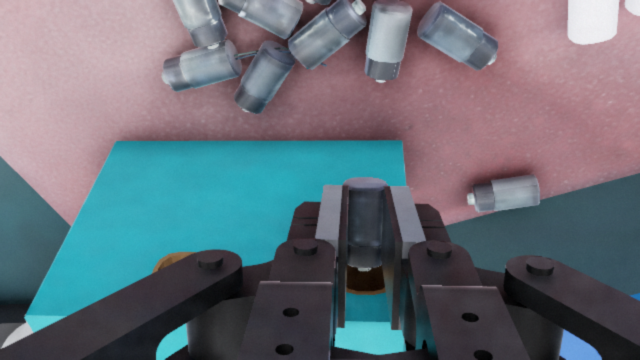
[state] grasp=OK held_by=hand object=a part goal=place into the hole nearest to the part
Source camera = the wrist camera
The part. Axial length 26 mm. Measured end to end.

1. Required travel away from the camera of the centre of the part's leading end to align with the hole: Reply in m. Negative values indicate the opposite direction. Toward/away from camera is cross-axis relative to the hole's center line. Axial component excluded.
0.000

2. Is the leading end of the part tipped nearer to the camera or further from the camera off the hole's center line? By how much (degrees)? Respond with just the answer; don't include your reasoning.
22° nearer

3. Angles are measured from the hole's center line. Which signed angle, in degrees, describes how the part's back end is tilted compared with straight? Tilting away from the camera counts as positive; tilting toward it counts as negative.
+22°
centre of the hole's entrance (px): (365, 273)
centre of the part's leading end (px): (363, 268)
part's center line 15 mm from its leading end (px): (364, 221)
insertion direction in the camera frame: [0.04, 0.75, 0.66]
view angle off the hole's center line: 40°
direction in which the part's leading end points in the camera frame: [0.01, 0.94, 0.33]
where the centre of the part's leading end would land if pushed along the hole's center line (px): (363, 274)
